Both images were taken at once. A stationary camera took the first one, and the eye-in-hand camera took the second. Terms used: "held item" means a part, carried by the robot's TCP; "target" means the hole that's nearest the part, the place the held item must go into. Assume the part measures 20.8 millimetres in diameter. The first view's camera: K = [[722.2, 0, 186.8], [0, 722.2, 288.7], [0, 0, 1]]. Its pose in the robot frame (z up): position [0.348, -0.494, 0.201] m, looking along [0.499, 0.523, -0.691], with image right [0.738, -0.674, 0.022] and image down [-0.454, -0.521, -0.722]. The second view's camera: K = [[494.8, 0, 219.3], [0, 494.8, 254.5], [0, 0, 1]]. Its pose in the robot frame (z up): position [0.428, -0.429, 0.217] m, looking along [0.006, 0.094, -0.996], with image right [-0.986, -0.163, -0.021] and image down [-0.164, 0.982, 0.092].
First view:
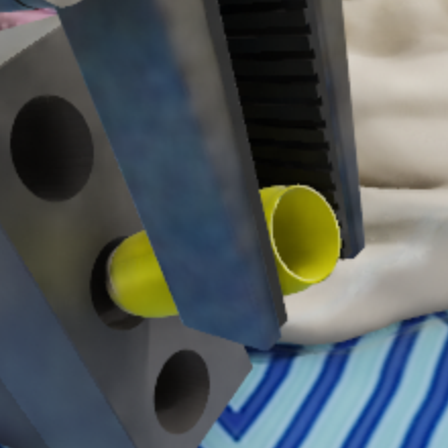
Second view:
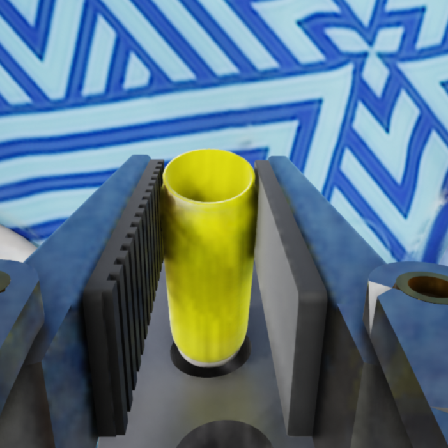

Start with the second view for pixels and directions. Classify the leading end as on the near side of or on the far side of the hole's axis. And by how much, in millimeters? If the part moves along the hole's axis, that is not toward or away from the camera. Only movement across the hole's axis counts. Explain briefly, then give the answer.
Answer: The second view: leading end at (209, 339), hole at (210, 348)
The first view: leading end at (137, 278), hole at (125, 283)
Let g be the gap along the axis, d the offset away from the second view's camera, and s the offset to the right in the second view
s ≈ -0.2 mm
In the second view it looks 2.5 mm out along the axis: 0.76 g + 0.65 d = 2.5
In the first view it looks -1.6 mm across the axis (down is positive): 0.75 d + 0.67 s = -1.6
Solving: g = 5.0 mm, d = -2.0 mm
Answer: 2.0 mm to the near side
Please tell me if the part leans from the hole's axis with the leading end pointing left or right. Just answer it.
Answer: Left
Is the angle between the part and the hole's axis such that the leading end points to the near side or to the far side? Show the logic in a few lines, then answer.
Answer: If it were straight, the part would be seen about 51° from end-on
It's seen about 34° from end-on
Its tail end leans 51 - 34 = 17° to the near side, so its leading end points to the far side
Answer: Far side
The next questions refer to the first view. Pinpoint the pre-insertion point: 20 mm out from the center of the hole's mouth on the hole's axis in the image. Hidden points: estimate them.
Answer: (186, 288)
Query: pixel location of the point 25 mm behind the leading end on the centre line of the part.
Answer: (198, 262)
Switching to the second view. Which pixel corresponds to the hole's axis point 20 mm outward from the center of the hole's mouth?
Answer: (204, 291)
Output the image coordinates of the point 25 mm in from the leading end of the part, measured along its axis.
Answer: (209, 281)
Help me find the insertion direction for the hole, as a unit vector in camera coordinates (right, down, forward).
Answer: [0.08, 0.86, 0.50]
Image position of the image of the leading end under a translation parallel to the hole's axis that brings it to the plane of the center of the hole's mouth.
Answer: (210, 353)
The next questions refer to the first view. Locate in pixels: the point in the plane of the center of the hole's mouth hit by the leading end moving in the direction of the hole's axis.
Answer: (122, 276)
